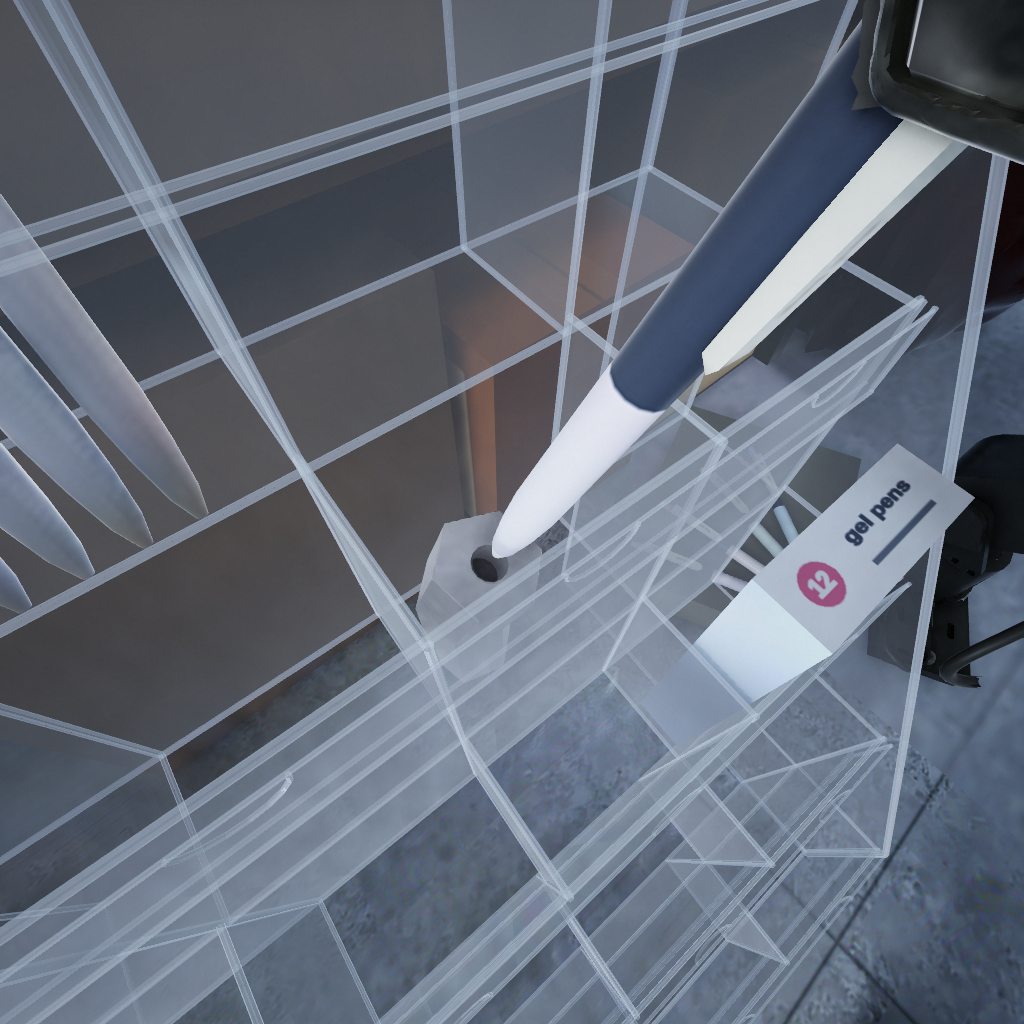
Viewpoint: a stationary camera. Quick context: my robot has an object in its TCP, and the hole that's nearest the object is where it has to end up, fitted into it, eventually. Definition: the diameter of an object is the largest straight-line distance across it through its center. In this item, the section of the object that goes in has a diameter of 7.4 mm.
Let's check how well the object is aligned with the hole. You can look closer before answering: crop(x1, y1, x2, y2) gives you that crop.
crop(440, 500, 550, 610)
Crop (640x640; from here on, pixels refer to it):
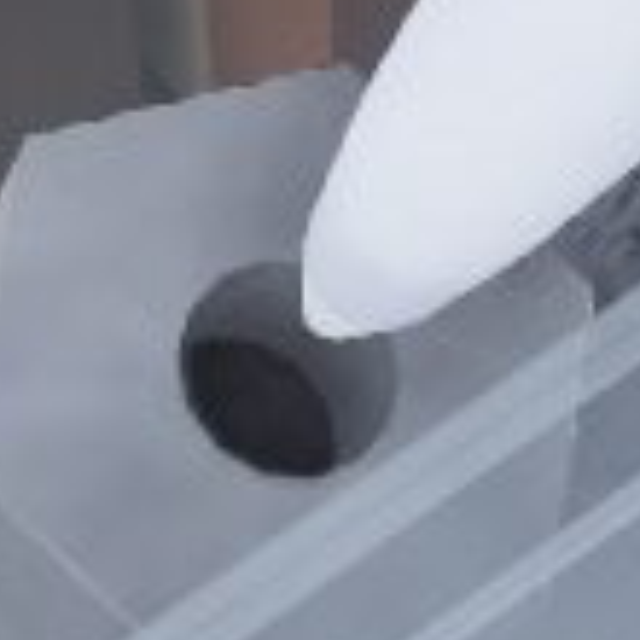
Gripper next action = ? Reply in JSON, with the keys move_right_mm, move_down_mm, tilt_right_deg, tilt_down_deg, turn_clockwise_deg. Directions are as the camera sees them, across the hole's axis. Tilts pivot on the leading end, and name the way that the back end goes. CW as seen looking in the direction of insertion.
{"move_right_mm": -1.5, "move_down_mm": 2.4, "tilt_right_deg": -1, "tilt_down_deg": 1, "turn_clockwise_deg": 0}
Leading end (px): [331, 311]
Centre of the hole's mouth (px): [289, 367]
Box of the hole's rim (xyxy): [178, 260, 397, 477]
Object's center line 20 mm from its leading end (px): [476, 137]
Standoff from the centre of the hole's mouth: 1.2 mm
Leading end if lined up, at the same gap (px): [296, 358]
